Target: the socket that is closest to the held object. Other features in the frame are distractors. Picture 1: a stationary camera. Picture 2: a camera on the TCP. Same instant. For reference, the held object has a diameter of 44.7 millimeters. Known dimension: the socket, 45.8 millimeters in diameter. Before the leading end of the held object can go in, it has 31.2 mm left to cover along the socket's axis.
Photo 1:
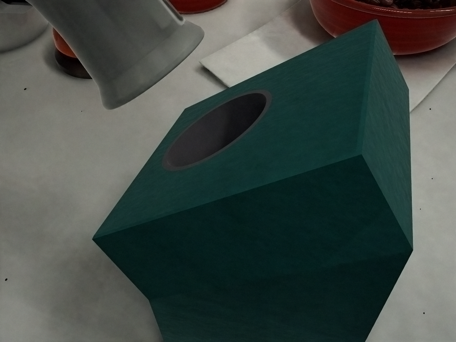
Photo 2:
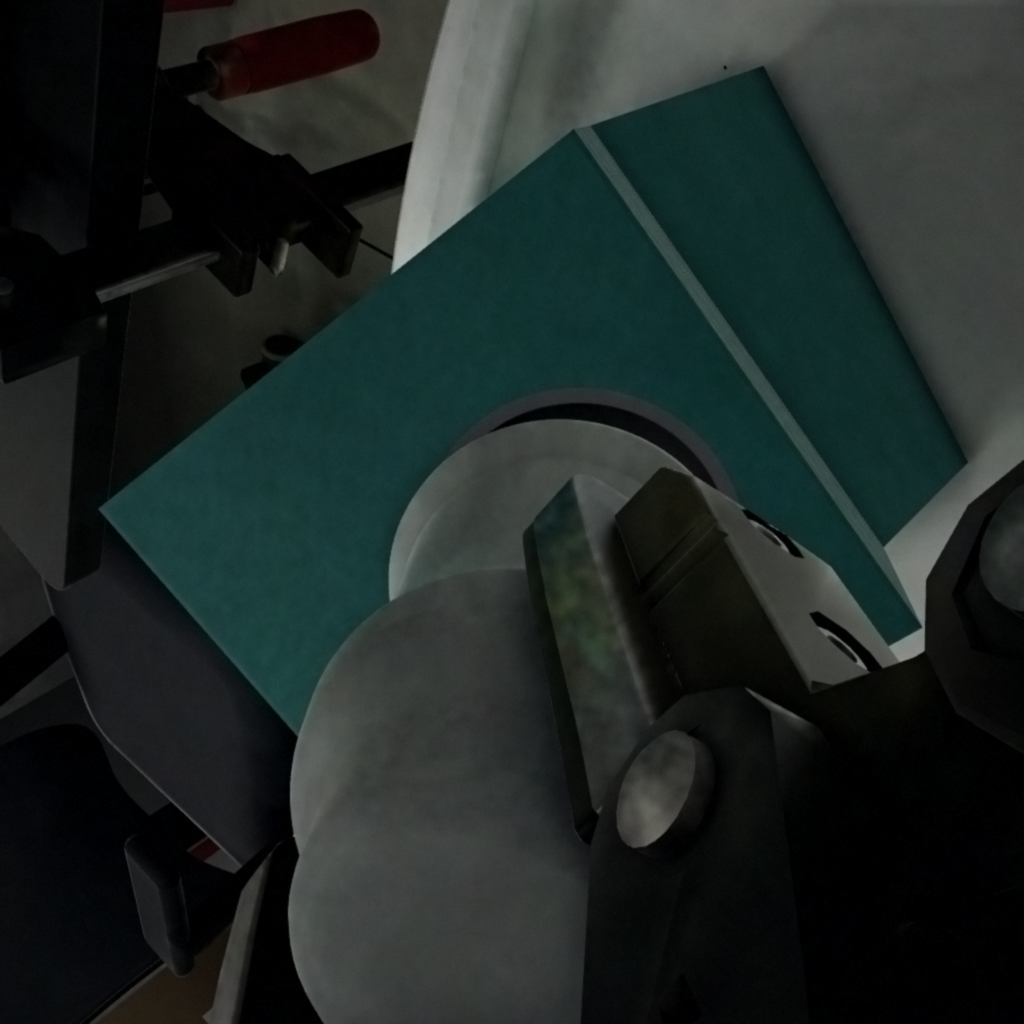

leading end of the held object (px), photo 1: [155, 71]
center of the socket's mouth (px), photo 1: [215, 128]
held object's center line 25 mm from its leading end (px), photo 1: [108, 11]
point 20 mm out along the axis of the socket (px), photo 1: [186, 85]
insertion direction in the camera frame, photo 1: [0.53, 0.75, 0.40]
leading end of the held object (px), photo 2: [563, 588]
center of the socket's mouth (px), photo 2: [580, 544]
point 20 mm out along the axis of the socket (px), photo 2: [569, 598]
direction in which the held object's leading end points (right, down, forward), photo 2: [0.13, -0.30, 0.95]
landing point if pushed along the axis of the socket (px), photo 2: [581, 505]
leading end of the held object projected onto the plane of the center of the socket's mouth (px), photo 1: [203, 138]

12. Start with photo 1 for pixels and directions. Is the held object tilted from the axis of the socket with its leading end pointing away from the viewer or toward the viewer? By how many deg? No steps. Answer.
0°

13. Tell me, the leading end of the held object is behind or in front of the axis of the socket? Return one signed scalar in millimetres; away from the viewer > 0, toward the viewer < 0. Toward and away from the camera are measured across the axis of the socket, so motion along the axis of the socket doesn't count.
-2.1

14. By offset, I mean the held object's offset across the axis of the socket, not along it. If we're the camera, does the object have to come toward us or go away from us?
away from us

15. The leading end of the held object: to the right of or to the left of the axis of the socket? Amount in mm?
left, 6.2 mm

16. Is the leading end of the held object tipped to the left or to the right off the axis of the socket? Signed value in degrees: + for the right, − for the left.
3

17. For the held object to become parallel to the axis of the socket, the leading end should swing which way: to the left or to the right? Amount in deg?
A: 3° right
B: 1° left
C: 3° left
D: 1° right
C
